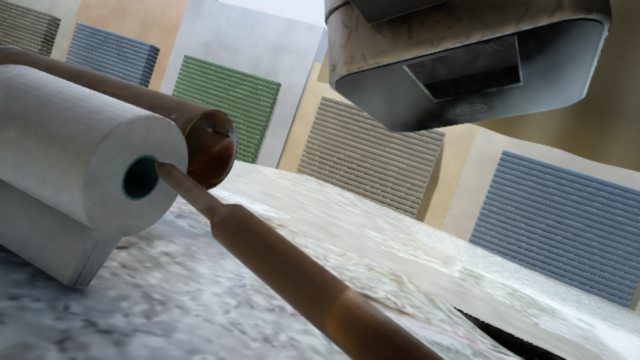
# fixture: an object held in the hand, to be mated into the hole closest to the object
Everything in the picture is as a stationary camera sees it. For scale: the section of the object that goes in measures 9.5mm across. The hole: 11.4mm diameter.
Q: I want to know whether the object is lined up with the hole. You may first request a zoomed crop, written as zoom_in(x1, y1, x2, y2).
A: zoom_in(80, 50, 310, 280)
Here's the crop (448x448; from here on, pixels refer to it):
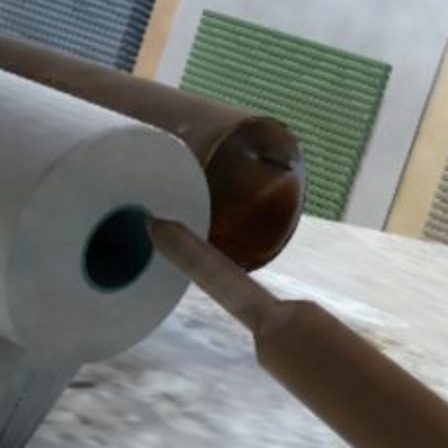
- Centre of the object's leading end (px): x=142, y=214
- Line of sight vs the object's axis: 40°
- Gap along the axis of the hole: 1 mm
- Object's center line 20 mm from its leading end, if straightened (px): x=259, y=265
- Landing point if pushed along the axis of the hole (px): x=134, y=211
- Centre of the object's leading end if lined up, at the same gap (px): x=128, y=252
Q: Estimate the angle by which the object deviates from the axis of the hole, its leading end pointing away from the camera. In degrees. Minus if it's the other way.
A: 9
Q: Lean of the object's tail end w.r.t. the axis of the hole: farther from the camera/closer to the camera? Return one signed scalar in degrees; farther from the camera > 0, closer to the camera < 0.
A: -9
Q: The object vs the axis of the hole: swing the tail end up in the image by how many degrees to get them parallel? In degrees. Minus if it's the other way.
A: 11
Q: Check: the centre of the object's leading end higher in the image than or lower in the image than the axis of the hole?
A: Higher
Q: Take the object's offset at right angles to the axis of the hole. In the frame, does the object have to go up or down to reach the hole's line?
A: It has to go down in the frame.
